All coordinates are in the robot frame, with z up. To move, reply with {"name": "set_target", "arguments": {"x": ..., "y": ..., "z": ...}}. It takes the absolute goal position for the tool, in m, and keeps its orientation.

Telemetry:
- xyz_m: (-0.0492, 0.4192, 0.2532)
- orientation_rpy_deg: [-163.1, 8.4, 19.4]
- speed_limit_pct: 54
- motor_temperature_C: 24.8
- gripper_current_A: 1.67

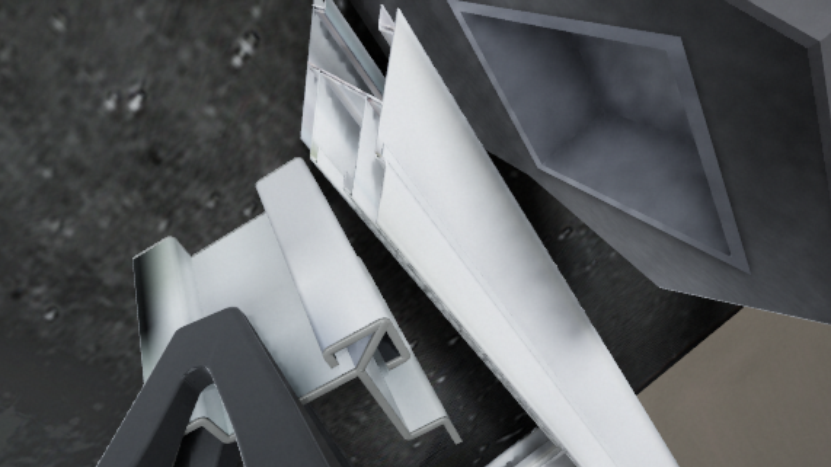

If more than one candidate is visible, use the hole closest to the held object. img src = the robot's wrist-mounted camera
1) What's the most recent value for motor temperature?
24.8 C
